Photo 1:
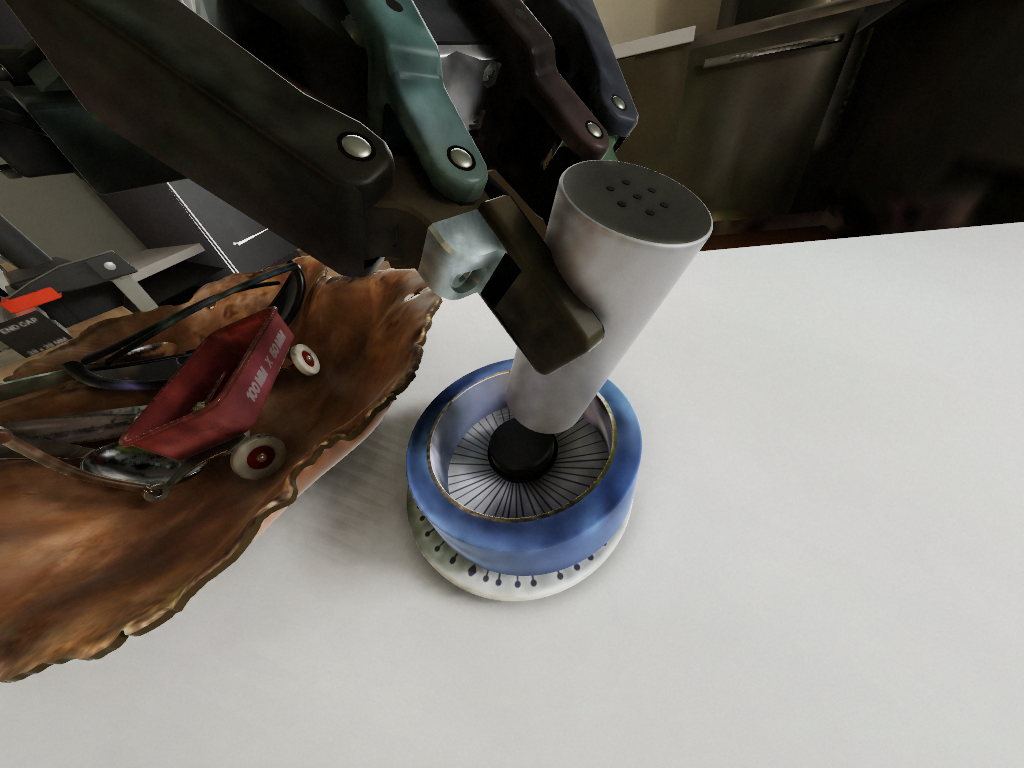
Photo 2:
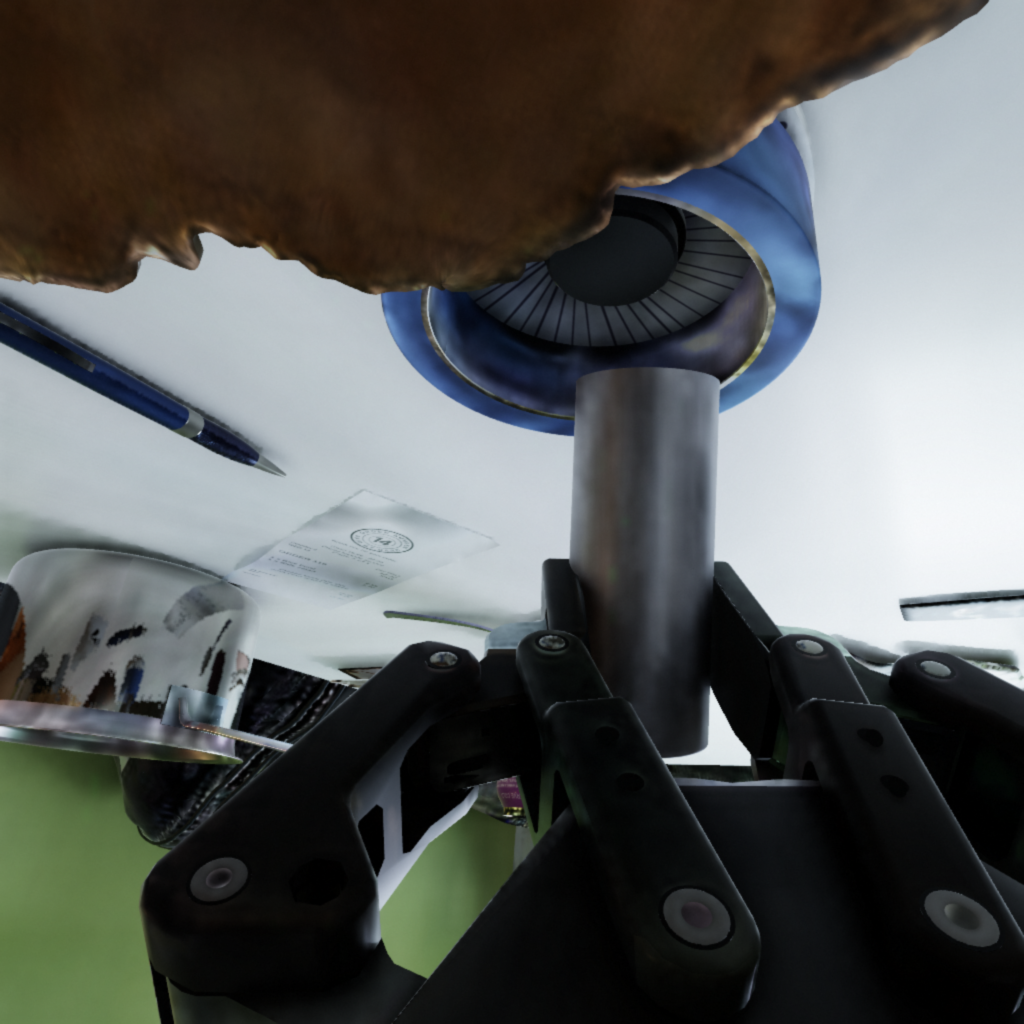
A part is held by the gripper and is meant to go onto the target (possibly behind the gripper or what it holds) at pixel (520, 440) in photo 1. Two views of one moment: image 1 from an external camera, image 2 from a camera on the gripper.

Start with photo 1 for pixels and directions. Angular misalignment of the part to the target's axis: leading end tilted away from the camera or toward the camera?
Away
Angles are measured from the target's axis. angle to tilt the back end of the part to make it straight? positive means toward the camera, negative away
-16°
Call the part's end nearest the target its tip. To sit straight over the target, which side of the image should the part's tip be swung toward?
Right
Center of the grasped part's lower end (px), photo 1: (544, 397)
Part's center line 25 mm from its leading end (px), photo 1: (562, 359)
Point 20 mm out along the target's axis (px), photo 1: (513, 410)
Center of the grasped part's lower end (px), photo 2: (646, 383)
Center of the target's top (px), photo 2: (611, 264)
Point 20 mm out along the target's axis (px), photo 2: (608, 335)
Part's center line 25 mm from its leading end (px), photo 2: (642, 495)
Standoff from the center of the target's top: 25.0 mm
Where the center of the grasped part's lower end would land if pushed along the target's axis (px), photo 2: (647, 296)
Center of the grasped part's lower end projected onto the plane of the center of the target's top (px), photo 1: (550, 435)
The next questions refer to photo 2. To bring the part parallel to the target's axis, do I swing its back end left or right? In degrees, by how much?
1 degree right
